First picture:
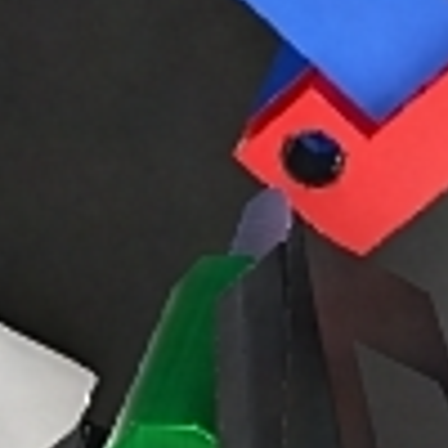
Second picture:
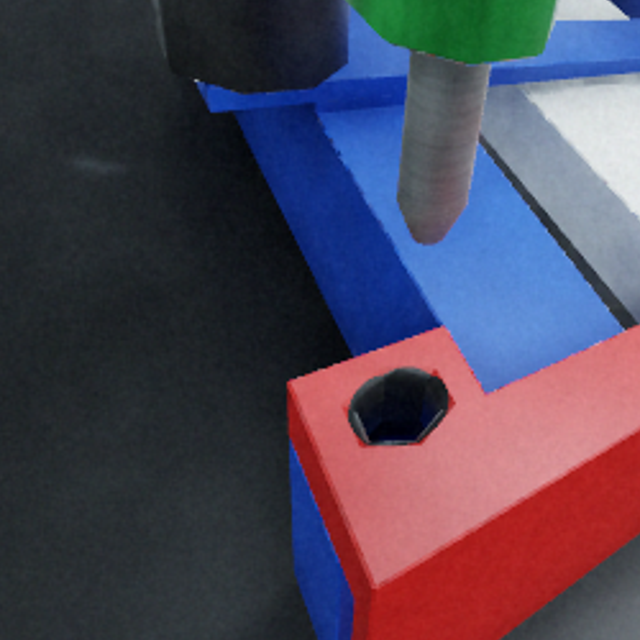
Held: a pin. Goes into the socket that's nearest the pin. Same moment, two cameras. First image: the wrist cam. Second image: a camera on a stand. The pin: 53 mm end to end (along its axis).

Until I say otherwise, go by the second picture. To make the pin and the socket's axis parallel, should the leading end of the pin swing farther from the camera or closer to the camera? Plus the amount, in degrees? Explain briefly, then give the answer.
If it were straight, the pin would be seen about 46° from end-on
It's seen about 45° from end-on
Its rear end leans 46 - 45 = 1° closer to the camera, so its leading end points farther from the camera
Answer: closer, 1°

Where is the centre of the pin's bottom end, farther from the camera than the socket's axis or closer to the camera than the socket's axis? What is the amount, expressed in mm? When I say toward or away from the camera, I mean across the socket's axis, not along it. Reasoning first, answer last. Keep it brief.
The second picture: leading end at (427,236), socket at (400,404)
The first picture: leading end at (276,194), socket at (312,159)
Let g be the gap along the axis, d the offset away from the second picture's camera, and s the offset to the right in the second picture
s ≈ 0.6 mm
In the second picture it looks 15.4 mm out along the axis: 0.55 g + 0.84 d - 0.01 s = 15.4
In the first picture it looks 5.7 mm out along the axis: 0.51 g - 0.69 d - 0.52 s = 5.7
Solving: g = 19.4 mm, d = 5.6 mm
Answer: farther, 5.6 mm

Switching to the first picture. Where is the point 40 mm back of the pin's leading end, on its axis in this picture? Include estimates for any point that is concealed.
(207,395)

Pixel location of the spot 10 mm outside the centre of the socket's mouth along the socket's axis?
(300,195)

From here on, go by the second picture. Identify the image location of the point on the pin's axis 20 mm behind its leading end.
(451,63)

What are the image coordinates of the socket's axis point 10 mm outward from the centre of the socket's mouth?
(407,345)

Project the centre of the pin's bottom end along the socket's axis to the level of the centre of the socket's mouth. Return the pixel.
(412,359)

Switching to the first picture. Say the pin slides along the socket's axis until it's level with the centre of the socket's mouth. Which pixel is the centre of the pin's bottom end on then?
(301,123)

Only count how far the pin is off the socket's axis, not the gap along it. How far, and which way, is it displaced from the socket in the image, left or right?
3.0 mm left

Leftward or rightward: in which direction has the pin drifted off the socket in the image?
Leftward
